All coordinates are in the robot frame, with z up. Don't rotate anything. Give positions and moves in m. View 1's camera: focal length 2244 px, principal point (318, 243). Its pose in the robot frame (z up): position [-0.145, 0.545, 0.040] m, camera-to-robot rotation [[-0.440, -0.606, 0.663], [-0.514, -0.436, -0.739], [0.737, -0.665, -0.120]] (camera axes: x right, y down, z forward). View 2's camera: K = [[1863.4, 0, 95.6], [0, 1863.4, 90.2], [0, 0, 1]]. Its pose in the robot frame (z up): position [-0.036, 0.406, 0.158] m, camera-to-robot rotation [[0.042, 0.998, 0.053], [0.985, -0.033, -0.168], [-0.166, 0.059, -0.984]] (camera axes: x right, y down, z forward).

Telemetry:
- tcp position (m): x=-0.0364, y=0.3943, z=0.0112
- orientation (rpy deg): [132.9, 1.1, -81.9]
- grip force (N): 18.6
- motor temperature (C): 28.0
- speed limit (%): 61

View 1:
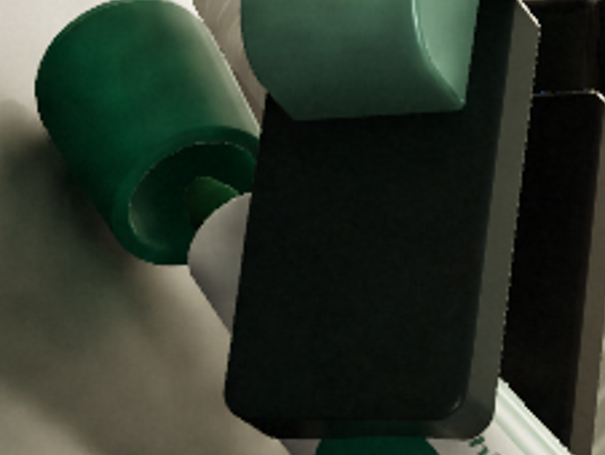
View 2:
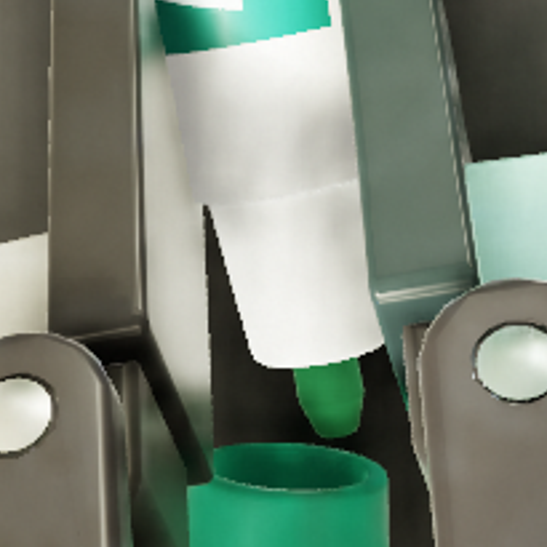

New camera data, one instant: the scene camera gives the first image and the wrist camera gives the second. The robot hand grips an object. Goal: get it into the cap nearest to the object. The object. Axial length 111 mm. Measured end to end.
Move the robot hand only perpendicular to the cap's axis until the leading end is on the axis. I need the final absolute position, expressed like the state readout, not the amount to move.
x=-0.0367, y=0.3905, z=0.0098
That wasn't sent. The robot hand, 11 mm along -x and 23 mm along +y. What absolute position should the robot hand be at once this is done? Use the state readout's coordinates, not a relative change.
x=-0.0474, y=0.4173, z=0.0112
